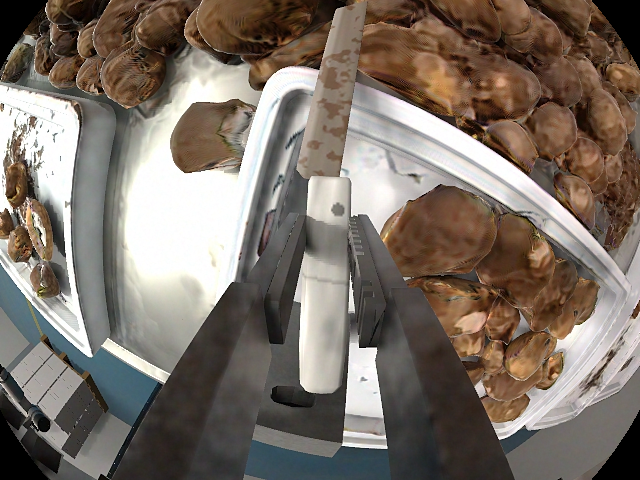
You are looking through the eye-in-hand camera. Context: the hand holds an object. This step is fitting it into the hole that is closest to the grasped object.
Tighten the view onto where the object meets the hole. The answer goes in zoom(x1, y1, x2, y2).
zoom(260, 260, 460, 460)
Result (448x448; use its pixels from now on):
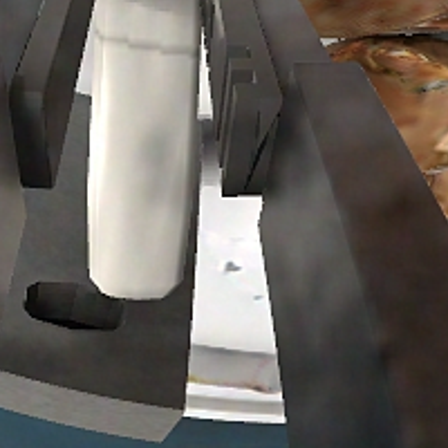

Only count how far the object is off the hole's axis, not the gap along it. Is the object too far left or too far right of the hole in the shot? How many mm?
Right, 12 mm

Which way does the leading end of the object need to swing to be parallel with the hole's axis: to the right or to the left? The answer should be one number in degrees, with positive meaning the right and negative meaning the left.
-11

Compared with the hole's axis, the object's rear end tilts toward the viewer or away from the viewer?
away

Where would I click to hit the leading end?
(134, 293)

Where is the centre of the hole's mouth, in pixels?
(75, 305)

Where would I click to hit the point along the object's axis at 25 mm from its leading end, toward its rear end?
(141, 199)

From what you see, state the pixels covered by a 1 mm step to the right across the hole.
4.5

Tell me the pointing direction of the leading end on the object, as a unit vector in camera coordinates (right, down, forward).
[-0.05, 0.99, 0.10]

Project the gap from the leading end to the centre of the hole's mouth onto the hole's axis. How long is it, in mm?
9 mm

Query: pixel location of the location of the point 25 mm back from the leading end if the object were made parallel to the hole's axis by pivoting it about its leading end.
(161, 222)

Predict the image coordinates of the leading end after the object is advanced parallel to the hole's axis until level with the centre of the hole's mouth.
(127, 313)
